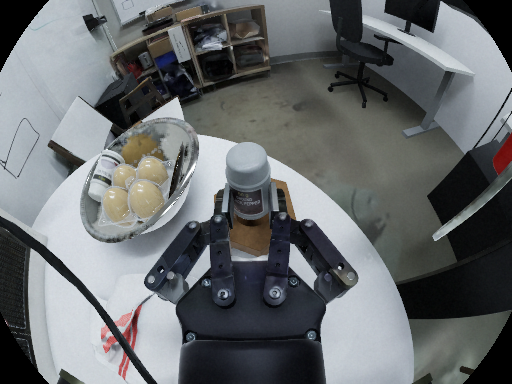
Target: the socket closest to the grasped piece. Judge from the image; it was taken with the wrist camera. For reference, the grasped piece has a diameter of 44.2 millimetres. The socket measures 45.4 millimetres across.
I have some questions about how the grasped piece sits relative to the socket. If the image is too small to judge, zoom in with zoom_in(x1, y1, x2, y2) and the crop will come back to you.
zoom_in(180, 140, 300, 260)
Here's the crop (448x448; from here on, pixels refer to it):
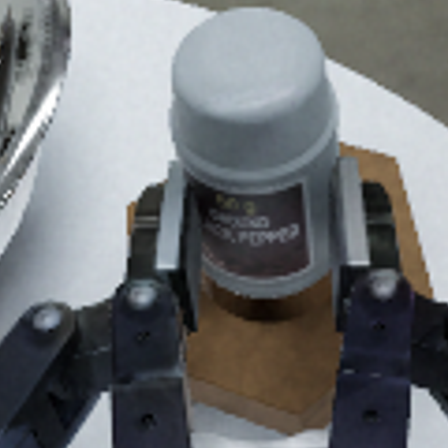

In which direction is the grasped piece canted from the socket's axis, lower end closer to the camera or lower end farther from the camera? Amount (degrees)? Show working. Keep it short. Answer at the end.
If it were straight, the grasped piece would be seen about 29° from end-on
It's seen about 30° from end-on
Its back end leans 30 - 29 = 1° farther from the camera, so its lower end points closer to the camera
So: 1° closer

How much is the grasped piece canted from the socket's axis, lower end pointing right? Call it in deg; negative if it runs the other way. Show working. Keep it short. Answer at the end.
Lower end at [268, 226]
50 mm back along its center line: [254, 113]
If it were straight, that would be at [240, 118]
The difference has a component of 14.5 px right
At about 4.55 px/mm, that's 14.5 / 4.55 = 3.2 mm
Its back end leans asin(3.2 / 50) = 4° that way, so its lower end points left
So: -4

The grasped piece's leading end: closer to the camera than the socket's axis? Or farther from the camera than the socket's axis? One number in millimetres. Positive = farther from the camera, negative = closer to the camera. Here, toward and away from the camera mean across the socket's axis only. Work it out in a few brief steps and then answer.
Lower end at [268, 226], socket at [271, 251]
Gap along the axis ≈ 14.7 mm
Pushed straight in, it lands at [273, 250]
Its miss has a component of 0.2 px farther from the camera
Scale that way ≈ 3.01 px/mm
Offset = 0.2 / 3.01 = 0.1 mm
So: 0.1
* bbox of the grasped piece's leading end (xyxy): [189, 161, 347, 299]
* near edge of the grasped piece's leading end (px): [286, 297]
